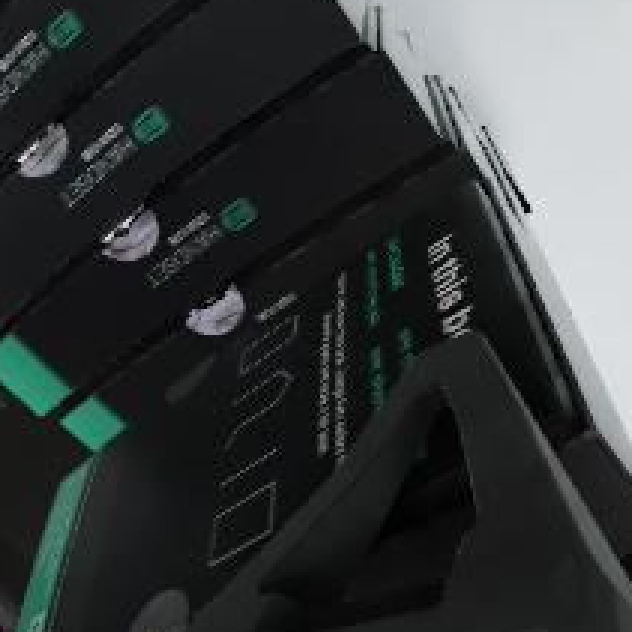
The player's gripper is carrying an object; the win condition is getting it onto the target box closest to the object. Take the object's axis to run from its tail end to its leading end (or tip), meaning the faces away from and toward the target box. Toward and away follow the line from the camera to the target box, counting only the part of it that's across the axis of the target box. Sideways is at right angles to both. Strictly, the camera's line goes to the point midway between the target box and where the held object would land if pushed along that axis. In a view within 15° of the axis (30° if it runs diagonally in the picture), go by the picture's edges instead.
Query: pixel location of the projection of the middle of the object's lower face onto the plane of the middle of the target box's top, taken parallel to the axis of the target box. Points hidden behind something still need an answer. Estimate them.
(270, 339)
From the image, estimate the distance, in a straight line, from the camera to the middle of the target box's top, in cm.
25.3 cm
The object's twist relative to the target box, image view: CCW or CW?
CCW
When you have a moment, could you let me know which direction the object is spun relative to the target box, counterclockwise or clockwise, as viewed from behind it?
Counterclockwise
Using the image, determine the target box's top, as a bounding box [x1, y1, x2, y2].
[67, 160, 511, 465]
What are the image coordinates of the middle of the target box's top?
(252, 331)
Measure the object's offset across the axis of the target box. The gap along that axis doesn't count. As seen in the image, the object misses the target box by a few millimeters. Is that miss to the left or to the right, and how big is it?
To the right, 7.3 mm
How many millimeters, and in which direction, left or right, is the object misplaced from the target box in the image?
7.3 mm, right
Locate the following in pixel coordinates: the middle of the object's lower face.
(263, 383)
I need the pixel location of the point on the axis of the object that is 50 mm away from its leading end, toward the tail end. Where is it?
(249, 494)
